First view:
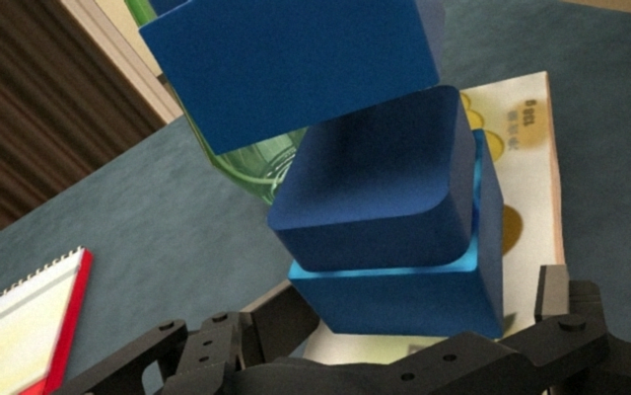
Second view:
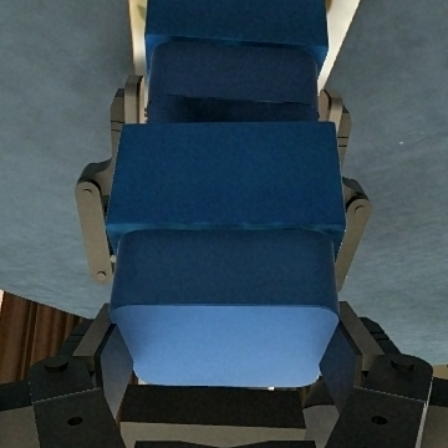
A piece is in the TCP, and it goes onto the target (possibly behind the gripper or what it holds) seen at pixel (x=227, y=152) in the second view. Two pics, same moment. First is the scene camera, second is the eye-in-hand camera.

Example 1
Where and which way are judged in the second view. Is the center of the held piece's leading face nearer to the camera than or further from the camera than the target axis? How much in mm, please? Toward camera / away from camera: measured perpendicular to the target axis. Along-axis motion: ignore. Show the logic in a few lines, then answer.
The second view: leading end at (228, 193), target at (227, 152)
The first view: leading end at (339, 78), target at (362, 153)
Let g be the gap along the axis, d the offset away from the second view's camera, and s the offset to the right in the second view
s ≈ 0.7 mm
In the second view it looks 13.7 mm out along the axis: 0.82 g + 0.57 d = 13.7
In the first view it looks 23.6 mm out along the axis: 0.84 g - 0.5 d - 0.22 s = 23.6
Solving: g = 22.9 mm, d = -9.0 mm
Answer: Nearer, 9.0 mm
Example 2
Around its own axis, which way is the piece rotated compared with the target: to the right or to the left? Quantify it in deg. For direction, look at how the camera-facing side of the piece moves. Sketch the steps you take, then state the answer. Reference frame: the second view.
Across its leading end, its midline runs from (137, 193) to (321, 192)
Matched to the target, that would run from (136, 186) to (319, 199)
So it's rolled about 6° to the left
Answer: Left, 6°
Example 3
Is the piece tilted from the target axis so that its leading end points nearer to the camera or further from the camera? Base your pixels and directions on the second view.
Further
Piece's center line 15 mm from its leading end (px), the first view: (319, 31)
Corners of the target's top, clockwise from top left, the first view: (310, 118), (461, 78), (447, 209), (257, 232)
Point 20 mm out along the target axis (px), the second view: (226, 198)
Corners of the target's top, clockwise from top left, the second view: (144, 93), (326, 104), (289, 196), (152, 188)
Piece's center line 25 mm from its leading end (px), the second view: (227, 253)
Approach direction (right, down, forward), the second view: [0.03, -0.94, 0.35]
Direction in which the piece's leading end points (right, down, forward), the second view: [0.03, -0.87, 0.50]
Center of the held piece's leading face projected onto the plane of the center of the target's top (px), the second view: (229, 137)
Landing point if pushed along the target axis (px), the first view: (367, 135)
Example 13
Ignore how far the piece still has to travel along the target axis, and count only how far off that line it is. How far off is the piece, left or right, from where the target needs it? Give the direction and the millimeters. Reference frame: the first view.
4.1 mm right
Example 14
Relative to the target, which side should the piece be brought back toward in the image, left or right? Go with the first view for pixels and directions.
Left
